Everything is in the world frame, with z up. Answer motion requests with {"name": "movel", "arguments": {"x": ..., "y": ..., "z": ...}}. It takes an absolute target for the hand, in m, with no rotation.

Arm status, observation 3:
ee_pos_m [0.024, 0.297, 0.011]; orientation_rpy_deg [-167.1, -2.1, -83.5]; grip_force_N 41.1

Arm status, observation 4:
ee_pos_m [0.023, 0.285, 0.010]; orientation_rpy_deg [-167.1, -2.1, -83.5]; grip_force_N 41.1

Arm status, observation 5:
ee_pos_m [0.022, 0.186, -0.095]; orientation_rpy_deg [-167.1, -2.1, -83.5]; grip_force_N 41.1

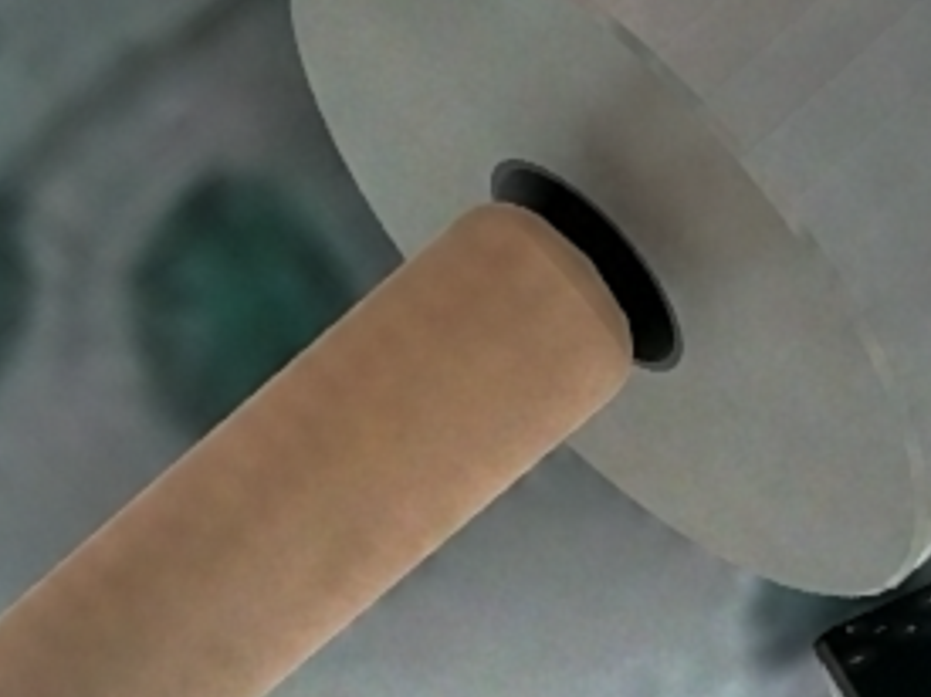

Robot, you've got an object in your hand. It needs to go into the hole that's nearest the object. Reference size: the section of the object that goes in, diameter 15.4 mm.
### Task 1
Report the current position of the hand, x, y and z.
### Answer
[0.022, 0.186, -0.095]
